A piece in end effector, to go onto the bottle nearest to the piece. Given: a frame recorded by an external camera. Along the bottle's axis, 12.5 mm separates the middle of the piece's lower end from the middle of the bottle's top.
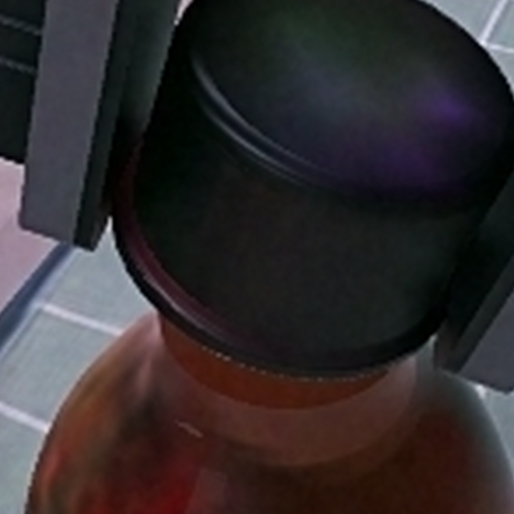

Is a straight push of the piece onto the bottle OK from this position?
No. Tilt the piece's tail end 14.3 degrees left and 3.0 degrees farther from the camera, pivoting on its bottom. Move the piece 2.3 mm farther from the camera. Then slide it straight on.
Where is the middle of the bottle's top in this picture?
(285, 308)
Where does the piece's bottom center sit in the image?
(284, 235)
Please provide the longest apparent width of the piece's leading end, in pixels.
356 px
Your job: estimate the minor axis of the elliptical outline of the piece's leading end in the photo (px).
250 px
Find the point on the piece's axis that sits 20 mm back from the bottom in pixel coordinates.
(353, 76)
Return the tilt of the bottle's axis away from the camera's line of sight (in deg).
43.0 degrees
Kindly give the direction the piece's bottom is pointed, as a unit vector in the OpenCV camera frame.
[-0.26, 0.65, 0.72]
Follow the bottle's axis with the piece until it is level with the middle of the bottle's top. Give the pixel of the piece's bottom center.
(280, 324)
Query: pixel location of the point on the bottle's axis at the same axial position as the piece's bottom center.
(289, 219)
